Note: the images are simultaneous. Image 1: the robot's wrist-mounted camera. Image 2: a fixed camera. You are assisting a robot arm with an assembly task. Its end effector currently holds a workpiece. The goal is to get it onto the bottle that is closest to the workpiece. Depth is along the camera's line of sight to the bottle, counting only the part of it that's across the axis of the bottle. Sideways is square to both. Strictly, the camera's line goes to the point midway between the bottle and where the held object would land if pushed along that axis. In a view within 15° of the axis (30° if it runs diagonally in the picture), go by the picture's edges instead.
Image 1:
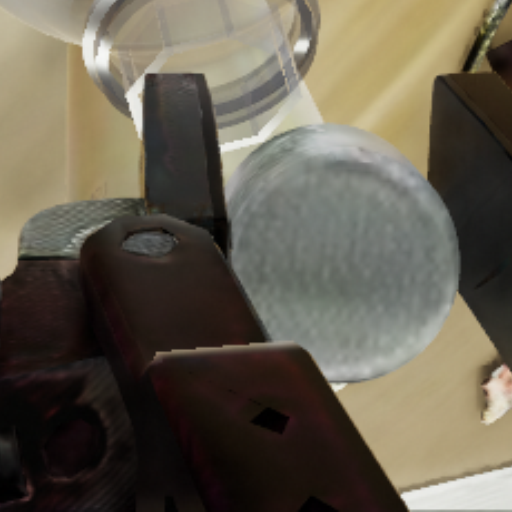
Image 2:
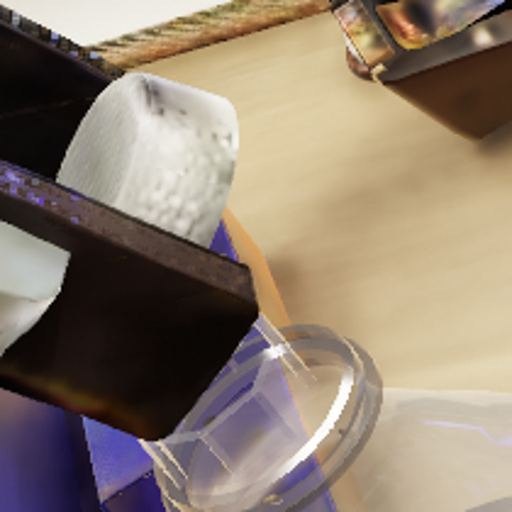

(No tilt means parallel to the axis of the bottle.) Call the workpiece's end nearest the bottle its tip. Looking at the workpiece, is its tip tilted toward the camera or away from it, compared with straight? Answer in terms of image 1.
away
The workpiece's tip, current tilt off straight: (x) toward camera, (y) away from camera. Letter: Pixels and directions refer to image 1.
y
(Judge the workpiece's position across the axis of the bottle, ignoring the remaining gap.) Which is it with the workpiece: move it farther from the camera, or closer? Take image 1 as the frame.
Move it closer to the camera, 11 mm.
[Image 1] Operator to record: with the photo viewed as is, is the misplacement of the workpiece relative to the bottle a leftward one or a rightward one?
Rightward
